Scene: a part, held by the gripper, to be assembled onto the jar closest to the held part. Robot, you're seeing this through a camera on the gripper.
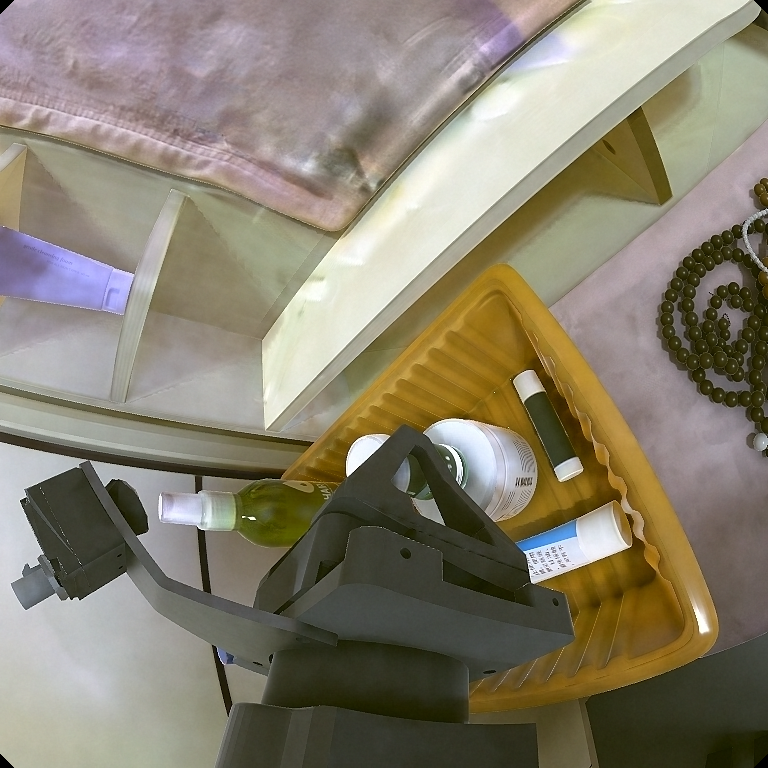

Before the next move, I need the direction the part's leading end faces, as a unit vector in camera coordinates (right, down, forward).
[0.72, 0.07, 0.69]

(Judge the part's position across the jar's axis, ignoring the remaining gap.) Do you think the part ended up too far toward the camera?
Yes

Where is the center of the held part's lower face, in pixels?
(383, 469)

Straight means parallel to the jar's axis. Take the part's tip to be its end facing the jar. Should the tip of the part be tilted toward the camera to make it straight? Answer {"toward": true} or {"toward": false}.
{"toward": true}

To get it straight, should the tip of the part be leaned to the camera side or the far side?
Lean it 3° to the camera side.

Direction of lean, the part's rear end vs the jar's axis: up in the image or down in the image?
Down

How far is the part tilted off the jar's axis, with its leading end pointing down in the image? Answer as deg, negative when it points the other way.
-8

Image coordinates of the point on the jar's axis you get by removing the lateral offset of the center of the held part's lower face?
(381, 469)

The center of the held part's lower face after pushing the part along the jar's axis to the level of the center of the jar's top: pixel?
(412, 471)

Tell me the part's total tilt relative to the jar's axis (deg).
8°
